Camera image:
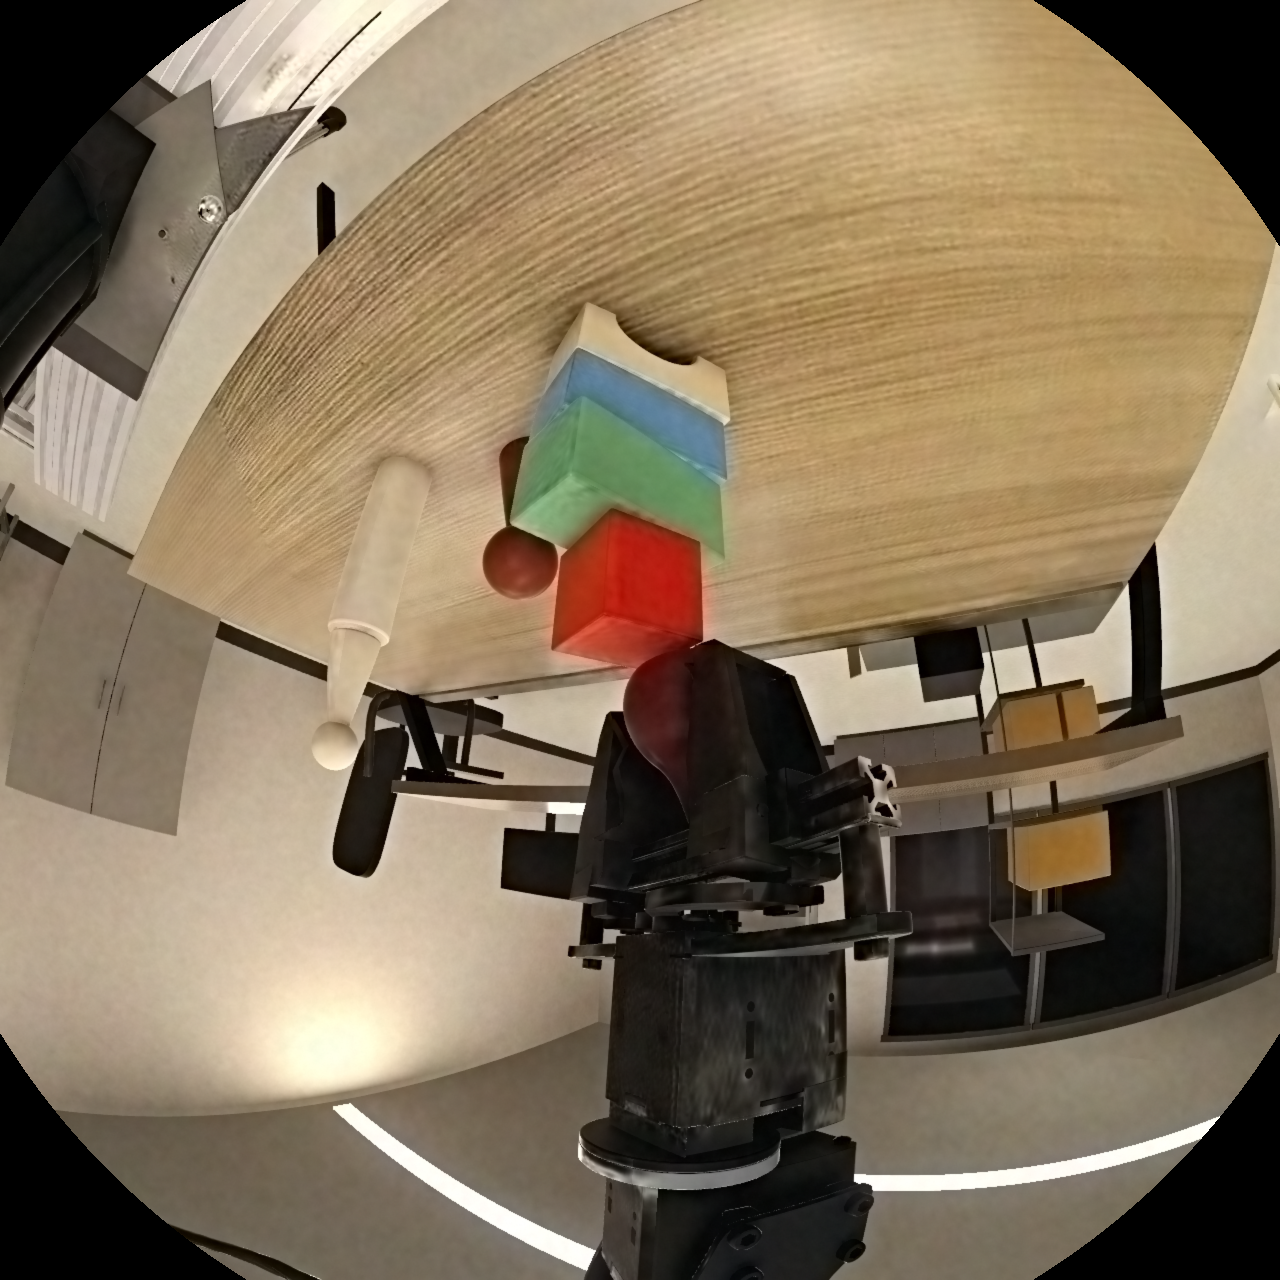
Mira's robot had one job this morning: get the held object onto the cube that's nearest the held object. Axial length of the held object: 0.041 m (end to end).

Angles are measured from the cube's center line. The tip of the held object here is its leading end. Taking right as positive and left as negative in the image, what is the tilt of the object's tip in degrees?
-9°

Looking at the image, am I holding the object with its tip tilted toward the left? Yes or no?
Yes

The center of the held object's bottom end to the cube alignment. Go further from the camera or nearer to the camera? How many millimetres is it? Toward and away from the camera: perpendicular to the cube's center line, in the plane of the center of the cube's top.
nearer, 3.8 mm

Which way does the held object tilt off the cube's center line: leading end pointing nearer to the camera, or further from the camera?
further

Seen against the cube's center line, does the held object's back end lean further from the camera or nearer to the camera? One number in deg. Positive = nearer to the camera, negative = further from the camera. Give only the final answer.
+10

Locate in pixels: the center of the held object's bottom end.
[683, 676]

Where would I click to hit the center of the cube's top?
[625, 647]

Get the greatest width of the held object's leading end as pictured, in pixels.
113 px

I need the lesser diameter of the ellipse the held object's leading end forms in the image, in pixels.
53 px

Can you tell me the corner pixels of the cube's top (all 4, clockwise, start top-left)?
[549, 651], [601, 612], [707, 643], [643, 673]

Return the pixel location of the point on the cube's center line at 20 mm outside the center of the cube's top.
[621, 723]

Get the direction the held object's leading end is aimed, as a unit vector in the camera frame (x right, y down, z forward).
[-0.11, -0.84, 0.53]

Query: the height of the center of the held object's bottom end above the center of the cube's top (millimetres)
6.1 mm

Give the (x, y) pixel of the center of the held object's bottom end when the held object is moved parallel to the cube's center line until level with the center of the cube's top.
[683, 654]

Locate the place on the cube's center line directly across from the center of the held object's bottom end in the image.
[624, 669]
